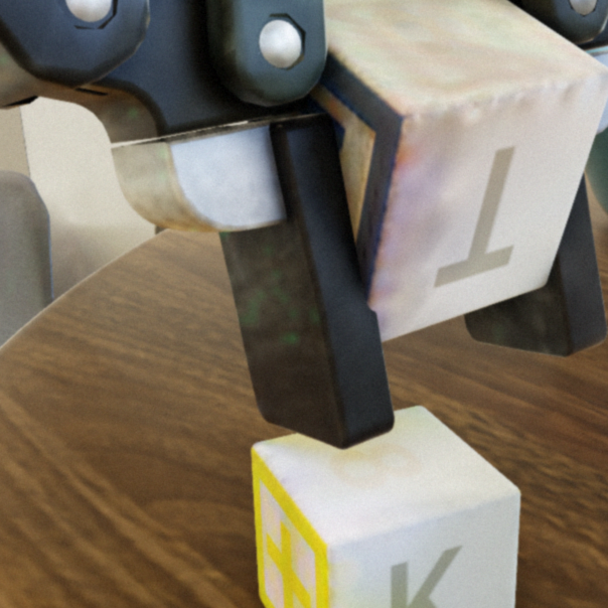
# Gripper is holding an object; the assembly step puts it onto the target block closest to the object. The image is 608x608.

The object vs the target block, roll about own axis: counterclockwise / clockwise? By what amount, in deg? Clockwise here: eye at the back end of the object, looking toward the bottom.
counterclockwise, 9°
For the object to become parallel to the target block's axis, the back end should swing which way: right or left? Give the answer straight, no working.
left
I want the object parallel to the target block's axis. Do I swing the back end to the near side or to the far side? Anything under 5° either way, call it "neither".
far side
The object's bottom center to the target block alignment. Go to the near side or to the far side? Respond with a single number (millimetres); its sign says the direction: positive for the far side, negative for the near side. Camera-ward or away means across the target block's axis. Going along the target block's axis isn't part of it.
+3.6
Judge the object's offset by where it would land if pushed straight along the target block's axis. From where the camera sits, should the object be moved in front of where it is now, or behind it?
behind
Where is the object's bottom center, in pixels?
(390, 250)
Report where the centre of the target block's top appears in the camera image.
(380, 463)
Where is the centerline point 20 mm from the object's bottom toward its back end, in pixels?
(420, 114)
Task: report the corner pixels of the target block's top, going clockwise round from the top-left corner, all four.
(248, 441), (422, 401), (524, 488), (326, 544)
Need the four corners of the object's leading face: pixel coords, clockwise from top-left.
(234, 211), (415, 169), (549, 290), (358, 354)
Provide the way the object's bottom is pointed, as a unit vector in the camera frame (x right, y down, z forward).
[-0.16, 0.77, 0.61]
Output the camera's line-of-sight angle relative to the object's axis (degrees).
54°
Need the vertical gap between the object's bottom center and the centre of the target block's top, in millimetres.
33.5 mm
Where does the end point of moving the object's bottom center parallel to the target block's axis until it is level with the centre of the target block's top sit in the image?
(390, 477)
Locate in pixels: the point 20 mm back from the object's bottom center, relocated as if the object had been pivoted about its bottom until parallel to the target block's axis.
(390, 94)
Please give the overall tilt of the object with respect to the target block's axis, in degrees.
20°
